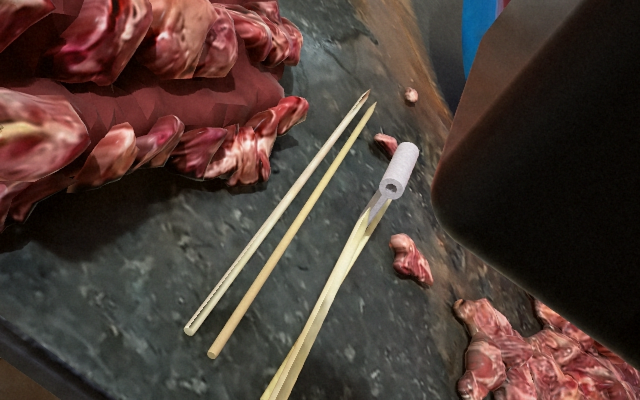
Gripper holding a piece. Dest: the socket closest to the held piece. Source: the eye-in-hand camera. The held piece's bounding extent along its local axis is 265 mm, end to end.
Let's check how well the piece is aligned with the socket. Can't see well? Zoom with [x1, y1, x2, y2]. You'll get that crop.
[340, 150, 450, 260]
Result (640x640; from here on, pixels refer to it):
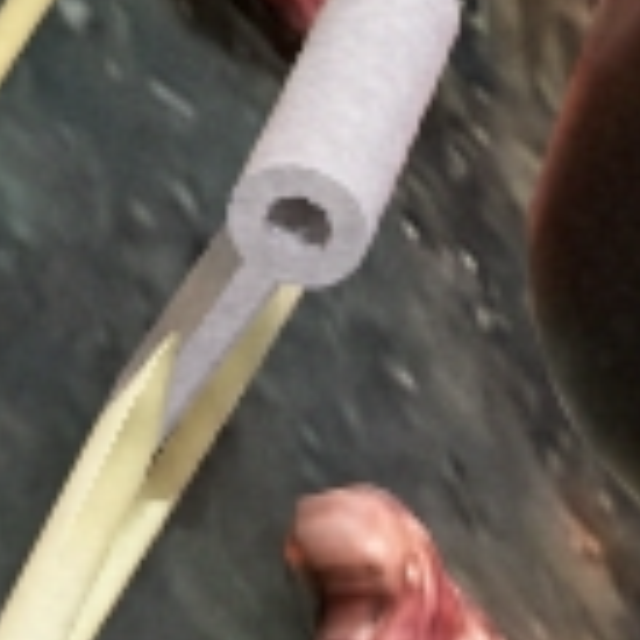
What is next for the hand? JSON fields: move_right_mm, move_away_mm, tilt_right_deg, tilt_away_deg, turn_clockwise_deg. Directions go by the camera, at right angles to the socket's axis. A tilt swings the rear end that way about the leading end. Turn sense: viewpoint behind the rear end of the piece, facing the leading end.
{"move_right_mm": 5.1, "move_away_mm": -1.7, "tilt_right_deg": 0, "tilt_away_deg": 4, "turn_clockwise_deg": 0}
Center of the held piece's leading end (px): (174, 335)
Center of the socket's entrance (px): (297, 226)
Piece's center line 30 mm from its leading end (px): (75, 541)
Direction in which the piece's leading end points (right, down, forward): [0.30, -0.47, 0.83]
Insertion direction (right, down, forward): [0.32, -0.52, 0.79]
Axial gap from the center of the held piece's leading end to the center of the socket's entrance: 18.0 mm
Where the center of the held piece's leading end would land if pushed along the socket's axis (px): (231, 216)
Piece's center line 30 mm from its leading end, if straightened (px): (64, 564)
